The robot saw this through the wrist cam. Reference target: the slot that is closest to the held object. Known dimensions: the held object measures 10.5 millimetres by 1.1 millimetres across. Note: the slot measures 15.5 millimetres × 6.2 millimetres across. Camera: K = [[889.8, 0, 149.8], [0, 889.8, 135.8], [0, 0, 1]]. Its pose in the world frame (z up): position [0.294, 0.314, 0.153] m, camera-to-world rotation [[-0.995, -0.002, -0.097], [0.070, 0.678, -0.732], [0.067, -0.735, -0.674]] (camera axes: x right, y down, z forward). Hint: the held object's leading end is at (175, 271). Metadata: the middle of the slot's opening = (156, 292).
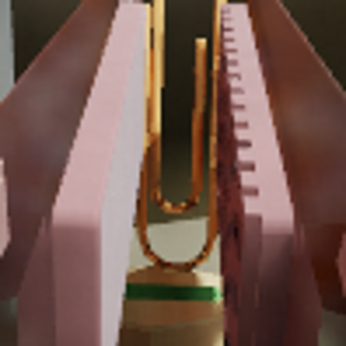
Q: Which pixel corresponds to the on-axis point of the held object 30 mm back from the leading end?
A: (181, 42)
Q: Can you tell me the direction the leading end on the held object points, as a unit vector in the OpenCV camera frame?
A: [-0.02, 0.98, 0.19]
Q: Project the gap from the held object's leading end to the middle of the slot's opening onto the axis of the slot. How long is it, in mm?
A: 2.1 mm
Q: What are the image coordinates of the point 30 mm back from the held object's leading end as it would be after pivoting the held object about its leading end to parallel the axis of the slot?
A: (179, 41)
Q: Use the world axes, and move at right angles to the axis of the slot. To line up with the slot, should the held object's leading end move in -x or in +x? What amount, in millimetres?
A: +x, 2.7 mm
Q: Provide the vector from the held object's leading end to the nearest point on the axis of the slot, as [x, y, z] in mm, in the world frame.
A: [2.7, 1.6, 1.1]
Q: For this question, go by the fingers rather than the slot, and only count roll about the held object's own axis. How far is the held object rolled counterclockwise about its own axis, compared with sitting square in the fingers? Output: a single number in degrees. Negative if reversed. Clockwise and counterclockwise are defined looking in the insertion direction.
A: -5
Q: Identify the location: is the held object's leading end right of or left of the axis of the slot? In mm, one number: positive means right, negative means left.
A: 2.4
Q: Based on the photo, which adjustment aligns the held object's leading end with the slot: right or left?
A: Left
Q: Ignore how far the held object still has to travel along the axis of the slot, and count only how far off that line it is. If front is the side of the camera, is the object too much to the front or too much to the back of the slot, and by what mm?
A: Too much to the back, 2.3 mm.
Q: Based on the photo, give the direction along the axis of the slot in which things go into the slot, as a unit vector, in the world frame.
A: [0.00, 0.57, -0.82]
